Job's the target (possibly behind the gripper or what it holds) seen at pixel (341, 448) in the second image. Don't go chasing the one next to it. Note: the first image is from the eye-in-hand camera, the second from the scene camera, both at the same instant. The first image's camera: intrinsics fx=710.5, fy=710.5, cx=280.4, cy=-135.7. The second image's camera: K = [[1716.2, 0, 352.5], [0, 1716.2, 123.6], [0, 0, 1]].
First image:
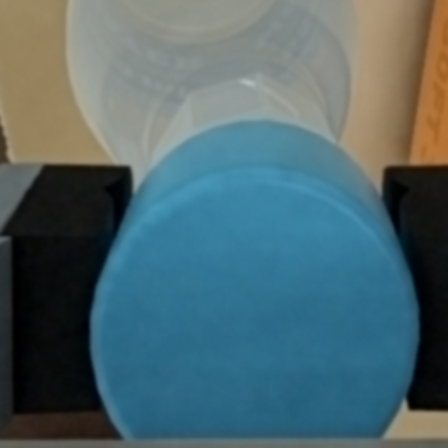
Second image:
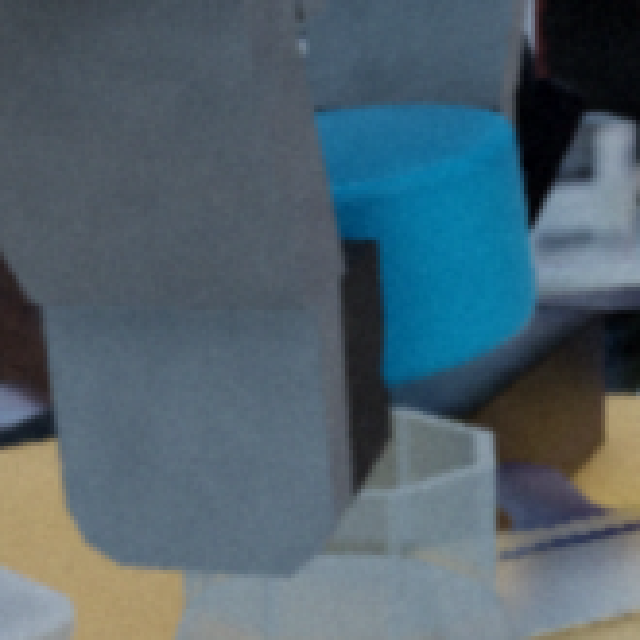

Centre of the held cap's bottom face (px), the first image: (256, 252)
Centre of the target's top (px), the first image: (253, 203)
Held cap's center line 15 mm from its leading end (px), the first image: (255, 339)
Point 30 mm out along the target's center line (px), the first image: (296, 400)
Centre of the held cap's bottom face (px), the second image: (341, 333)
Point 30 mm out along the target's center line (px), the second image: (335, 66)
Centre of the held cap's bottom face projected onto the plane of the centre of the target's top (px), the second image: (343, 451)
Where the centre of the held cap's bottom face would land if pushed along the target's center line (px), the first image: (247, 206)
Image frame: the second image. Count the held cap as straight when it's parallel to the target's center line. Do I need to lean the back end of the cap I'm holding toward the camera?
No.
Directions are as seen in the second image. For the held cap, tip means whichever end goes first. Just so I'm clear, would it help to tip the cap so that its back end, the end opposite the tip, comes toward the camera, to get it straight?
No
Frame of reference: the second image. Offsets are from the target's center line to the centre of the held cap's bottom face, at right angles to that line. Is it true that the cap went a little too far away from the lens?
No
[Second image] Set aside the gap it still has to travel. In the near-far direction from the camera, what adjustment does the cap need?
Move it farther from the camera.
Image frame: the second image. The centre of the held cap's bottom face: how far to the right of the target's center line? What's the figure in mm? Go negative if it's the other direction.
0.1
